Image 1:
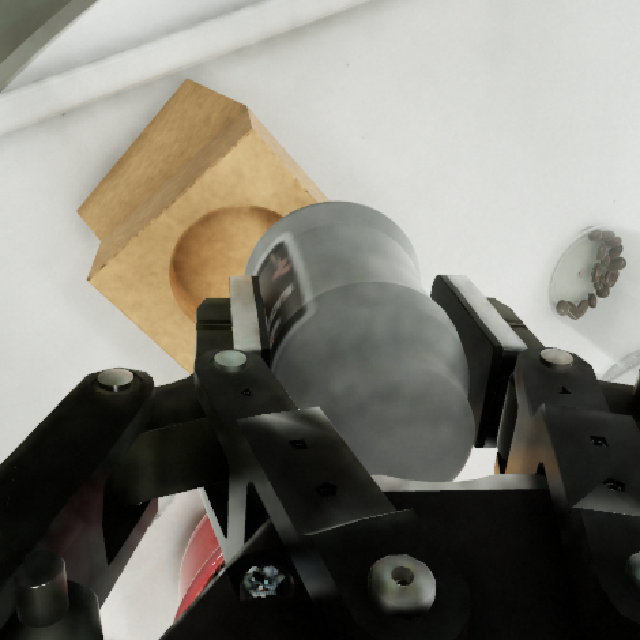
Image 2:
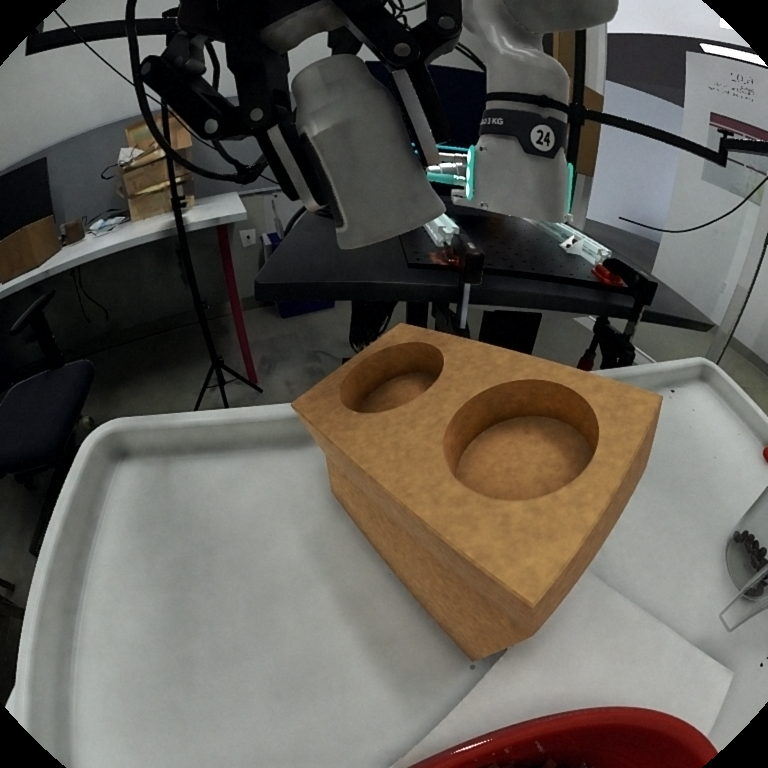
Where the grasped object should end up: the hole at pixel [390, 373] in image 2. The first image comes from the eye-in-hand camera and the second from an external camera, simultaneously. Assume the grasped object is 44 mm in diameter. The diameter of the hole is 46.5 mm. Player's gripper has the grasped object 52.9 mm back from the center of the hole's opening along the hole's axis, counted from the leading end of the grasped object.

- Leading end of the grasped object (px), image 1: (330, 285)
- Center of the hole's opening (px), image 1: (241, 274)
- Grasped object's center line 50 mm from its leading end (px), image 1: (371, 388)
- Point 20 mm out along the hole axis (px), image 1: (244, 300)
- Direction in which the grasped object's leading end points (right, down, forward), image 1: [-0.06, -0.44, 0.89]
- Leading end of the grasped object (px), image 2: (392, 227)
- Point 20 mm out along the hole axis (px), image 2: (371, 333)
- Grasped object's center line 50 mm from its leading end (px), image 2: (344, 111)
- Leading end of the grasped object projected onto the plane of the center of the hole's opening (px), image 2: (434, 338)
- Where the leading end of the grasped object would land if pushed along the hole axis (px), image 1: (306, 218)
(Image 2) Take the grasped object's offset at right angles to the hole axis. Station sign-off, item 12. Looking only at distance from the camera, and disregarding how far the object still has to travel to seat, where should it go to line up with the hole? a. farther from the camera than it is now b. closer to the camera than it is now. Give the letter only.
b
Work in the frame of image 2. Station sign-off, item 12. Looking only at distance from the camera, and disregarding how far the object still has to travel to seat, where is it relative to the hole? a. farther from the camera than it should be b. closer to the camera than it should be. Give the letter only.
a
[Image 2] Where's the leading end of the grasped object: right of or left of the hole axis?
Right
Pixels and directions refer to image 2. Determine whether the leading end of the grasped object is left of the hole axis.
No
